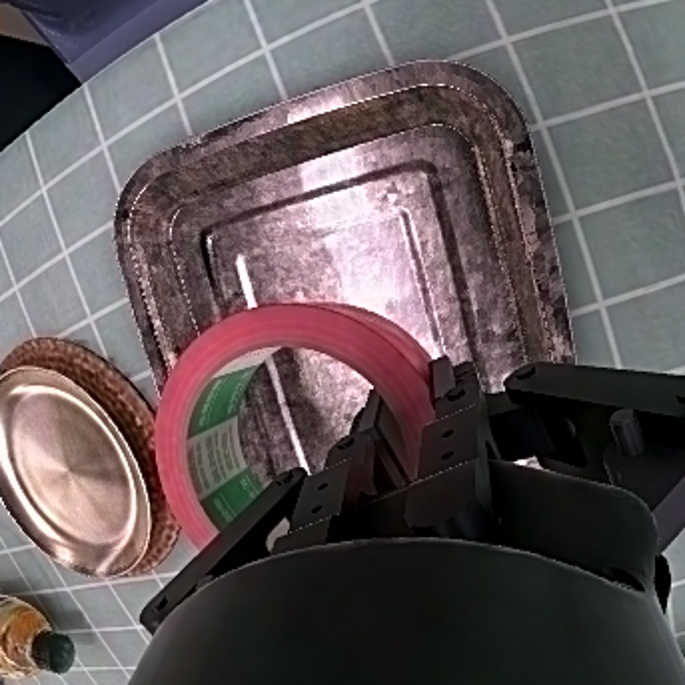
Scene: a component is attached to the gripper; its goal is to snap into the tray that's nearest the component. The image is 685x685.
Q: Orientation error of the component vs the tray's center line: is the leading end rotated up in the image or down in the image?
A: down
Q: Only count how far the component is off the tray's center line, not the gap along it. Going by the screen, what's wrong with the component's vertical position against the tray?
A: It's low
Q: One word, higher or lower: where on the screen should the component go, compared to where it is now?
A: higher
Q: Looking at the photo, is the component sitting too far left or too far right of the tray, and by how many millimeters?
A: Too far left, 5.7 mm
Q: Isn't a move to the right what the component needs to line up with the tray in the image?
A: Yes
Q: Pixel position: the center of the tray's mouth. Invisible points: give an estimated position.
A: [354, 404]
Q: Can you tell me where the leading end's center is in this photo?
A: [327, 434]
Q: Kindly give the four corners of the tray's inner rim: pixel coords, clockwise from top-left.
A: [118, 195], [483, 70], [585, 594], [274, 626]
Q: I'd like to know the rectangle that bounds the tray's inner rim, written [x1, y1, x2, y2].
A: [118, 70, 585, 626]
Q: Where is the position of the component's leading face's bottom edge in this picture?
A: [328, 553]
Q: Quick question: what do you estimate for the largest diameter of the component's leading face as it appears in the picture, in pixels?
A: 260
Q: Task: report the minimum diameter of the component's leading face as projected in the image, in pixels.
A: 239
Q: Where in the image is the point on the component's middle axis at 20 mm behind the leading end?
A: [311, 448]
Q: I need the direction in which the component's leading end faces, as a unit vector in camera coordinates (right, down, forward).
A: [0.15, -0.14, 0.98]
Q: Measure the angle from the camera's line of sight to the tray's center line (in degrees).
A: 24
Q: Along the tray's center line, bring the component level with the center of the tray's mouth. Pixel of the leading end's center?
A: [341, 414]
